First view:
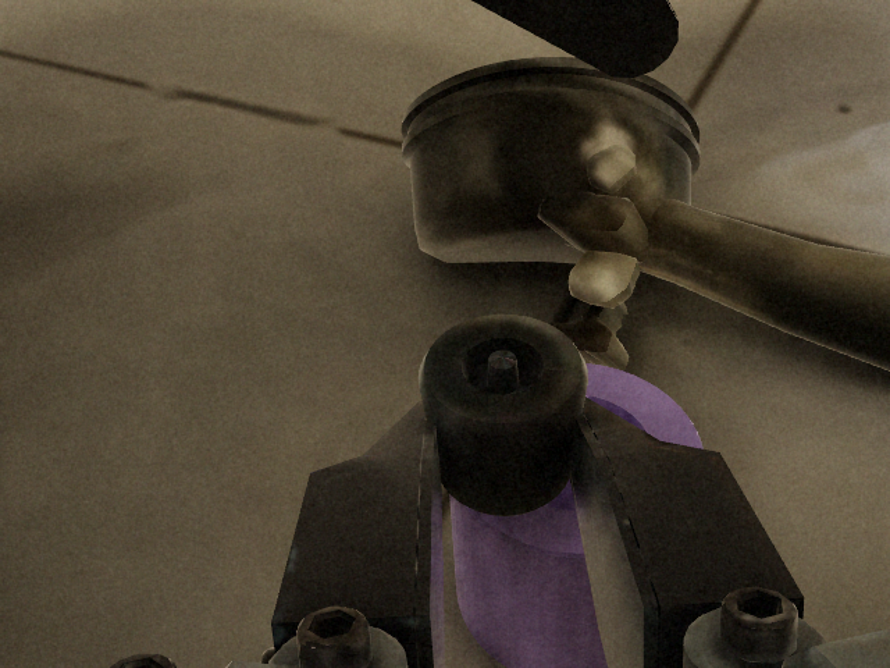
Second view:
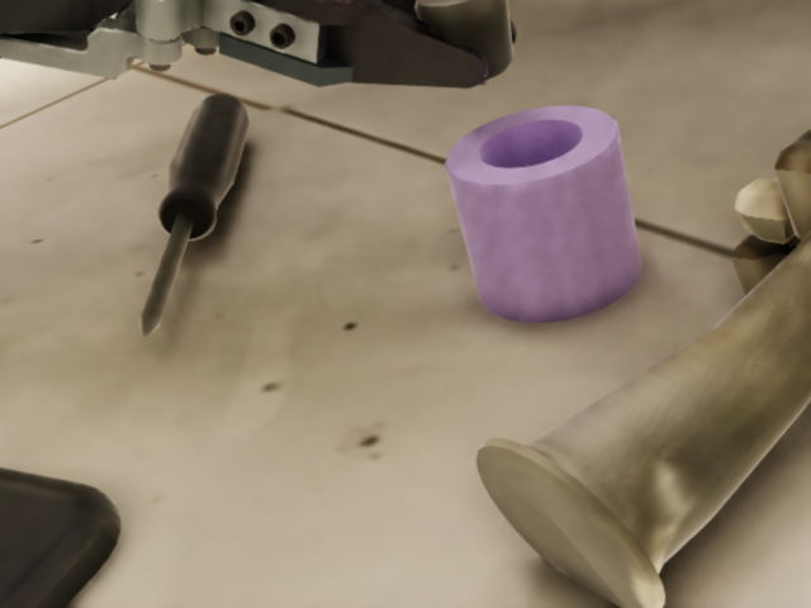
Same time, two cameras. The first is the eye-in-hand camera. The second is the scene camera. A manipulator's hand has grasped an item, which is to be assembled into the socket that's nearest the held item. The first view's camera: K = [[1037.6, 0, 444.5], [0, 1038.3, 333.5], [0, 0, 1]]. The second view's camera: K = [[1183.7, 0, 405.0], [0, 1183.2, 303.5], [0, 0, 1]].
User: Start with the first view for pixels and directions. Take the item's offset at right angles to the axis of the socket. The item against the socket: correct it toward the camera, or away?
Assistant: away
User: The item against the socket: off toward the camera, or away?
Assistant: toward the camera
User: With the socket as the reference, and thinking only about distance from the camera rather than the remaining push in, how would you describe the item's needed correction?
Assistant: Further from the camera
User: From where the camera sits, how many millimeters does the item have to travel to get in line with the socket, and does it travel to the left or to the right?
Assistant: 9.8 mm, to the right
